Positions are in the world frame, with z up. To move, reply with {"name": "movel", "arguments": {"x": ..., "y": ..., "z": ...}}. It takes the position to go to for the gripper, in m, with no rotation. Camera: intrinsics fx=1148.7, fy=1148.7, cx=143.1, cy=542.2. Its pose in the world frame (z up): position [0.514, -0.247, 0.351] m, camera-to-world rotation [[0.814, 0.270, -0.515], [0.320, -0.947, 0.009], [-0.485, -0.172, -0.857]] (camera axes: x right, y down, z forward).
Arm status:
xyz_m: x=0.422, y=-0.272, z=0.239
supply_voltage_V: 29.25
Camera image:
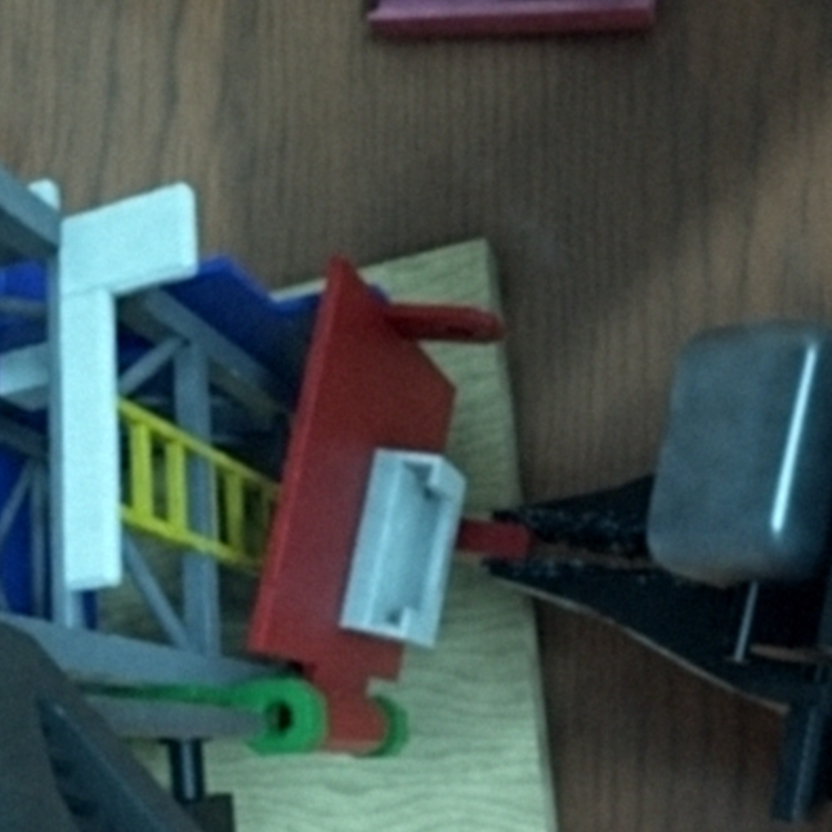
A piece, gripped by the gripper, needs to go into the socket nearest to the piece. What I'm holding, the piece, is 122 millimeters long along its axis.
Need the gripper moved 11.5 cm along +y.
{"name": "movel", "arguments": {"x": 0.422, "y": -0.157, "z": 0.239}}

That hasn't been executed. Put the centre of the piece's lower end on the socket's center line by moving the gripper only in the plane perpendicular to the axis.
{"name": "movel", "arguments": {"x": 0.420, "y": -0.271, "z": 0.239}}
